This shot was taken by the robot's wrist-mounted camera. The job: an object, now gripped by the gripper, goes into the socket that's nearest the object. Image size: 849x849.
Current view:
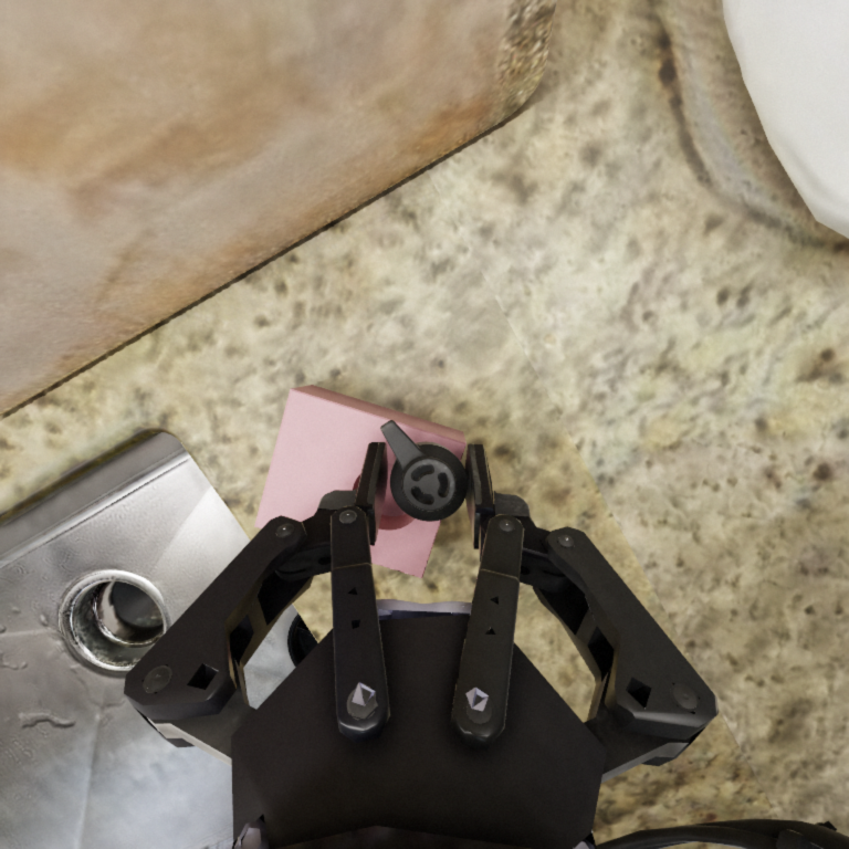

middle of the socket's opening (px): [387, 496]
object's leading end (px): [427, 475]
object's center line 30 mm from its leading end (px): [430, 483]
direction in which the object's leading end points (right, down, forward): [-0.04, 0.02, 1.00]
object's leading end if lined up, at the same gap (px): [386, 499]
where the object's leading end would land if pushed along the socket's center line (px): [427, 473]
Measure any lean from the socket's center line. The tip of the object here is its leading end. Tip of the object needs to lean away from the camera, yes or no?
No
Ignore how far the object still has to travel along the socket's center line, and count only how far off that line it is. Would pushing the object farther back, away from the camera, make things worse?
No
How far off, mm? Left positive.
-14.7 mm
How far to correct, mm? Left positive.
14.7 mm
